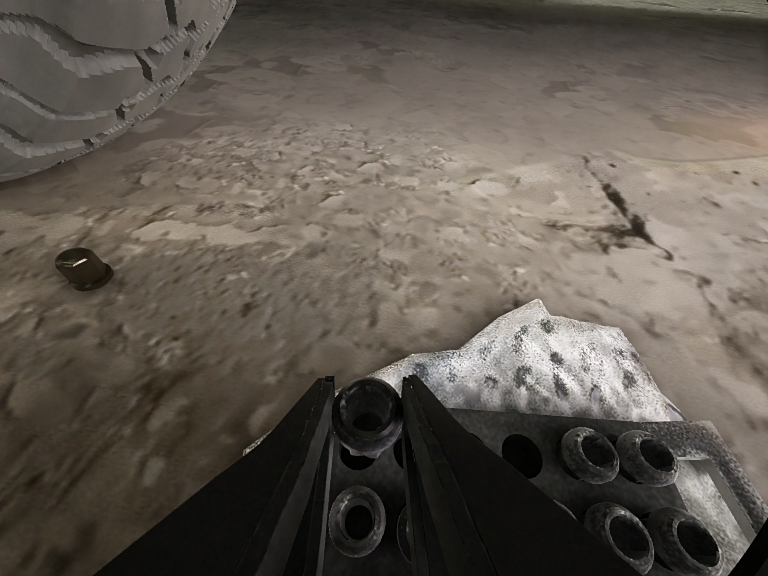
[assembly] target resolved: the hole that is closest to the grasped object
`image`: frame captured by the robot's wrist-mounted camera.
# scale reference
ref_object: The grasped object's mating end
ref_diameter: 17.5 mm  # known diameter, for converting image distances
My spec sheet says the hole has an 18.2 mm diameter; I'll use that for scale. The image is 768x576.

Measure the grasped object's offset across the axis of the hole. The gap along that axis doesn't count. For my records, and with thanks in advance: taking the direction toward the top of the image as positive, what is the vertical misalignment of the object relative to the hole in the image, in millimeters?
-4.2 mm
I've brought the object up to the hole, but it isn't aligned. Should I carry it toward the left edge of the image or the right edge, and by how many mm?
The left edge, 3.9 mm
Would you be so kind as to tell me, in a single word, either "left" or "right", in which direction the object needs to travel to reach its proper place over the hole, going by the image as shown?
left
